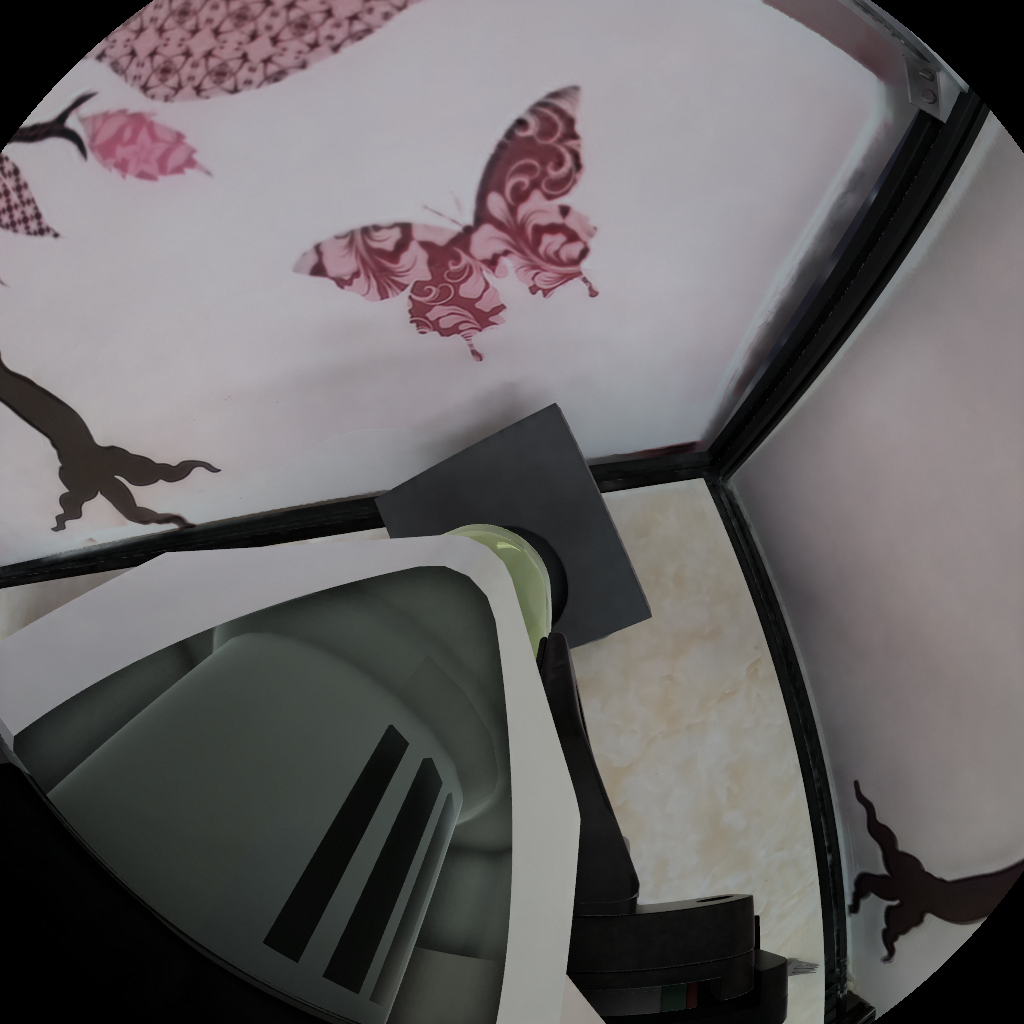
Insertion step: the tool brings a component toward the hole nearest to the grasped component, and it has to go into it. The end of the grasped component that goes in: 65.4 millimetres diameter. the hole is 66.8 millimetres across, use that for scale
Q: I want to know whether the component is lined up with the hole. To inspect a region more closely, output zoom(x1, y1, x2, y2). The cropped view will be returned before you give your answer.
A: zoom(420, 460, 700, 740)
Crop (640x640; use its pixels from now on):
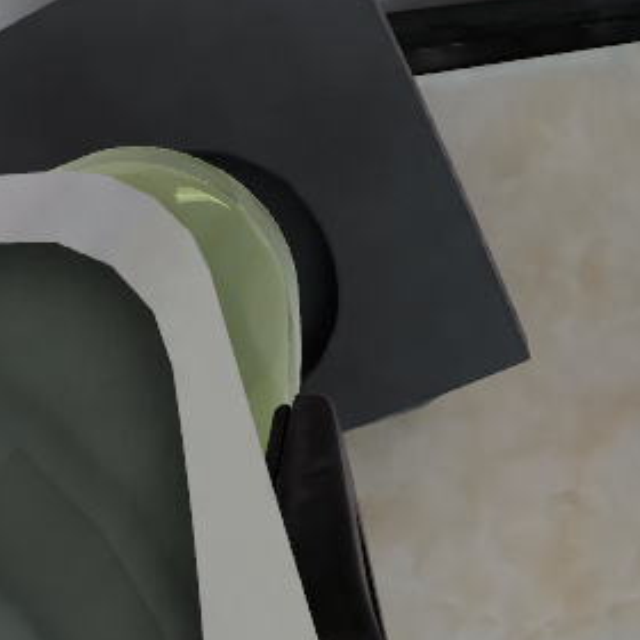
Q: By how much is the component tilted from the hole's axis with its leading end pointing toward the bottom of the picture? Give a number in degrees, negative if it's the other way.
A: -11.7
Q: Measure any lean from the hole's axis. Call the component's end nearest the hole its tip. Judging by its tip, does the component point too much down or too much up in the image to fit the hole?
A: up
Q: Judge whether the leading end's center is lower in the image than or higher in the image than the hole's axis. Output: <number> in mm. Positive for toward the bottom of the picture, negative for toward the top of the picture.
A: -7.3
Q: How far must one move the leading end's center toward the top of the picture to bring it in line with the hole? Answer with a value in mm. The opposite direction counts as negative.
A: -7.3
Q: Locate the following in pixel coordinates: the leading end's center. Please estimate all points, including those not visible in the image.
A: (153, 284)
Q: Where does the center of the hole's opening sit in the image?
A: (198, 289)
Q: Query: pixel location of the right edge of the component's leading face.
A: (299, 291)
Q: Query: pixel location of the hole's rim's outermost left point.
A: (67, 279)
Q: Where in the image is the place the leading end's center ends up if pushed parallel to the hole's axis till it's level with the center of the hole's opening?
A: (188, 258)
